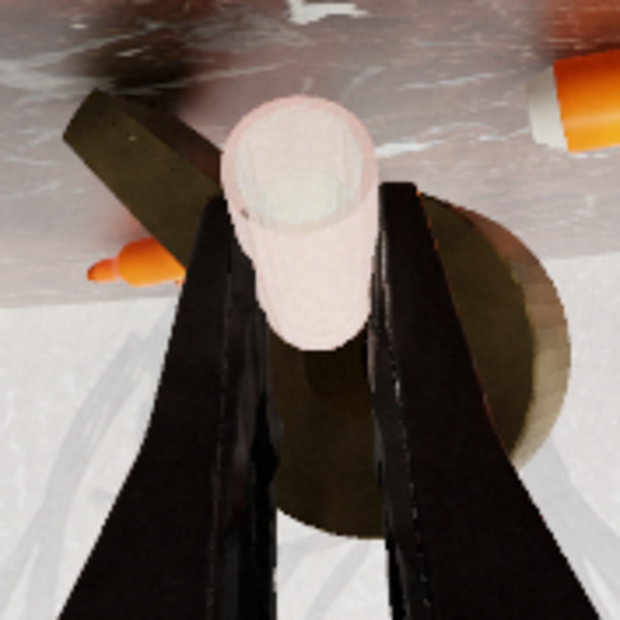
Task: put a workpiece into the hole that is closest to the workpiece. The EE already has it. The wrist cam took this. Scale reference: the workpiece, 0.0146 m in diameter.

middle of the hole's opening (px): [358, 363]
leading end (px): [317, 294]
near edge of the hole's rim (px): [415, 361]
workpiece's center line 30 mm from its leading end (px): [301, 189]
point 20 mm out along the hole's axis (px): [295, 370]
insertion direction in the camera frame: [0.37, 0.15, 0.92]
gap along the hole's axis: 9.3 mm
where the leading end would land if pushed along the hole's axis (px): [345, 295]
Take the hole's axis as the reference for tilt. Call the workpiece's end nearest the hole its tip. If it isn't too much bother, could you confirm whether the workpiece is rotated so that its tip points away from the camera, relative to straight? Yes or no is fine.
Yes
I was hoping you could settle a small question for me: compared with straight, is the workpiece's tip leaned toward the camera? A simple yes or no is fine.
No
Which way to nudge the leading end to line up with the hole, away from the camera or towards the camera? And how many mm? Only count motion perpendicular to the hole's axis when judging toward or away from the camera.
towards, 1.5 mm
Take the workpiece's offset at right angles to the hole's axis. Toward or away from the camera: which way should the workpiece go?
Toward the camera
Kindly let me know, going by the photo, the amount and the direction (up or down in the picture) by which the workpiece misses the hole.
Up, 8.8 mm
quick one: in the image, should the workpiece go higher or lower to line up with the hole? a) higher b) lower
b
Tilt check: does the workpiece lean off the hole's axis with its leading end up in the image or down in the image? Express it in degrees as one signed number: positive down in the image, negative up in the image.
17.6
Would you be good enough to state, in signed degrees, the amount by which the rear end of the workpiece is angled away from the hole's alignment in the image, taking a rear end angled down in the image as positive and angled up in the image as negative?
-17.6°
